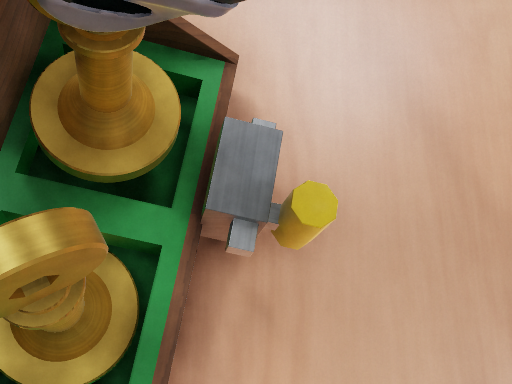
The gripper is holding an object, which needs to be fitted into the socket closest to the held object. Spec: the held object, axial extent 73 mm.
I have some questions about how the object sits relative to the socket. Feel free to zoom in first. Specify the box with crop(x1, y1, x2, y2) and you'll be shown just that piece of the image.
crop(0, 10, 300, 310)
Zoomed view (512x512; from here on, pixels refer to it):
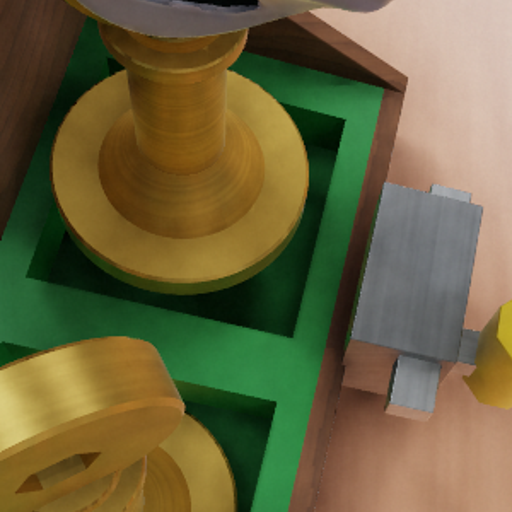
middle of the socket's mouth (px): (196, 192)
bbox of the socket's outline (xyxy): [23, 55, 347, 339]
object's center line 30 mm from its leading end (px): (177, 80)
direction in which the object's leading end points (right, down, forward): [-0.22, 0.34, 0.91]
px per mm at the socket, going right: 6.1
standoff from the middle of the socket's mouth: 4.2 mm
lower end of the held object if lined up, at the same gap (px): (195, 181)
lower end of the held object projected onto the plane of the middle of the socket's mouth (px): (185, 194)
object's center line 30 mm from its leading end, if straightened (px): (174, 79)
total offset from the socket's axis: 1.8 mm
